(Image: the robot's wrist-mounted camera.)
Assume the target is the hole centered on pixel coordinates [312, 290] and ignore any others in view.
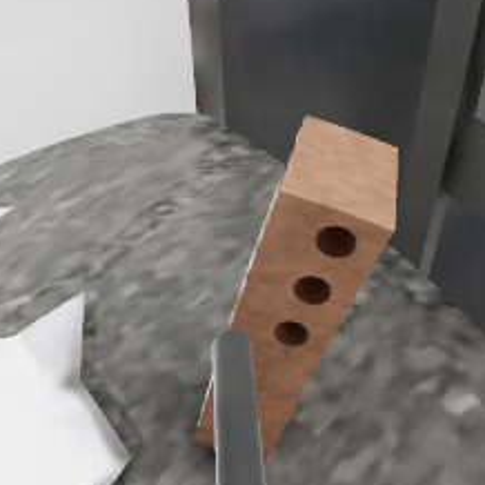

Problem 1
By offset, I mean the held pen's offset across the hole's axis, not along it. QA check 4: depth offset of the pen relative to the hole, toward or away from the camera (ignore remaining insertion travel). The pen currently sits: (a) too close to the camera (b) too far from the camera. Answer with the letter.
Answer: a

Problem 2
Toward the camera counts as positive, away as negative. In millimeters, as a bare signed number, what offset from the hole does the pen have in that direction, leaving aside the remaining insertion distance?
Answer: 4.2

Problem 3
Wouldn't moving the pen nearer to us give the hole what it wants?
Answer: No

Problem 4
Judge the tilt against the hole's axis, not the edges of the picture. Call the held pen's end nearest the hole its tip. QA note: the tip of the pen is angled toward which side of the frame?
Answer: Left

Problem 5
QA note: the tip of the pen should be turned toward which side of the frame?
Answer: Right

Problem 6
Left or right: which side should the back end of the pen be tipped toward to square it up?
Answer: Left

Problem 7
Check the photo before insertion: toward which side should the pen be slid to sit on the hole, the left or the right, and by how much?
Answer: The right, 14.2 mm

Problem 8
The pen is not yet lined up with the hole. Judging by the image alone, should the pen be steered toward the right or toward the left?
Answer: Toward the right

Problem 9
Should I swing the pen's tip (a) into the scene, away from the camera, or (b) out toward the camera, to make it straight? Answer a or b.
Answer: b

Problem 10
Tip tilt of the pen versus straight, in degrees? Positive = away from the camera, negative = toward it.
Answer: +11°
